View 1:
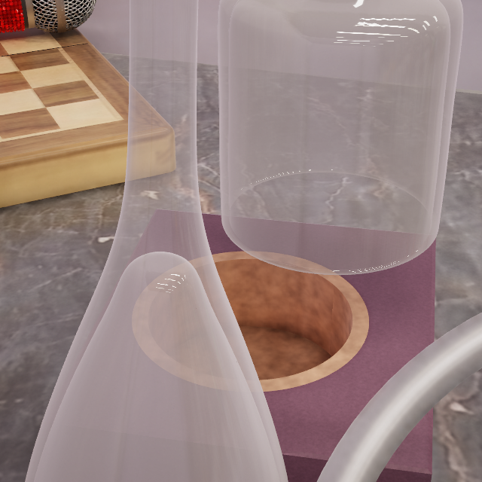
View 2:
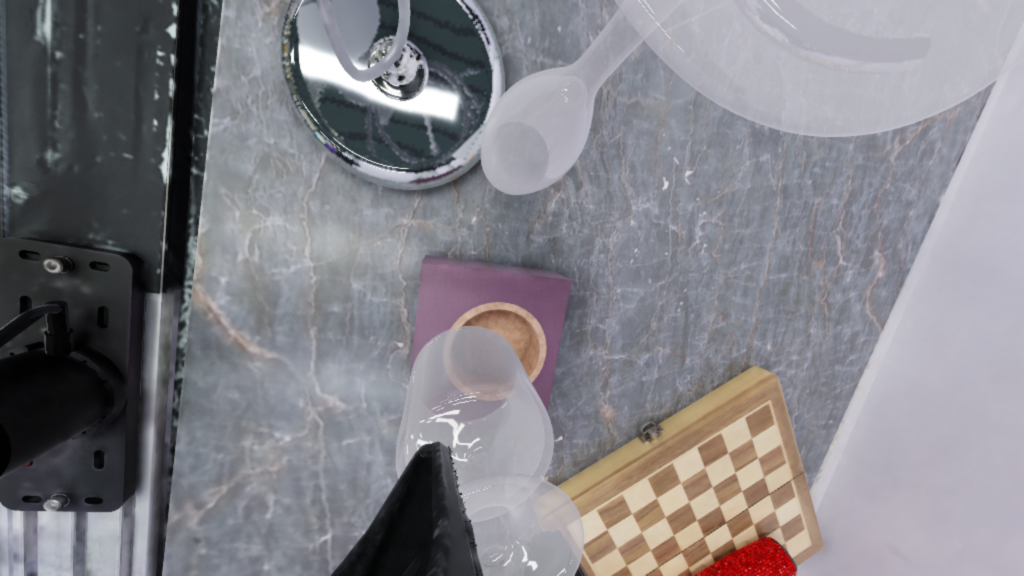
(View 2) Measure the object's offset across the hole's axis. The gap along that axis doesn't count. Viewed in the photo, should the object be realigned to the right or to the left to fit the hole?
Right
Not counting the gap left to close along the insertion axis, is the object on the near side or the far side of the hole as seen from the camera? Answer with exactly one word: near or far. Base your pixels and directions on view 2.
near
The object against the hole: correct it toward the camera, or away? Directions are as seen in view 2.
away
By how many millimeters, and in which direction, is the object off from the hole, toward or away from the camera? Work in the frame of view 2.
8.5 mm toward the camera
